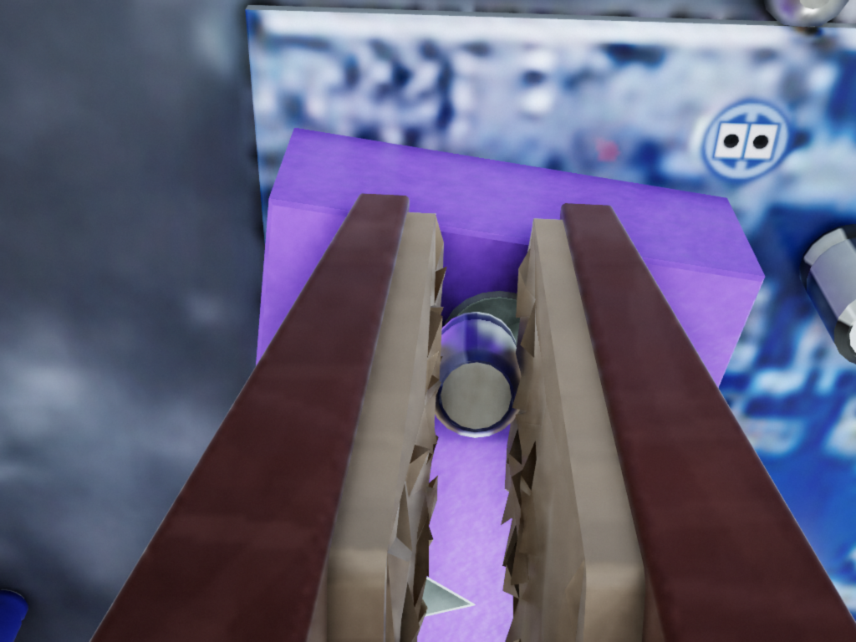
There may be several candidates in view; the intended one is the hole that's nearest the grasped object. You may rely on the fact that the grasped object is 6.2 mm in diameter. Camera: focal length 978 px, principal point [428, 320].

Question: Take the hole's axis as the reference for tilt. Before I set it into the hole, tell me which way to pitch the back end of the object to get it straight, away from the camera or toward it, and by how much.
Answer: Away from the camera by 20°
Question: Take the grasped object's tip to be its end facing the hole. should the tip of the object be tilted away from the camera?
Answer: no
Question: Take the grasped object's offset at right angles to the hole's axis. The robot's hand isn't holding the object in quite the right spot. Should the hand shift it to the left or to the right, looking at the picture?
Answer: It should shift it to the right.
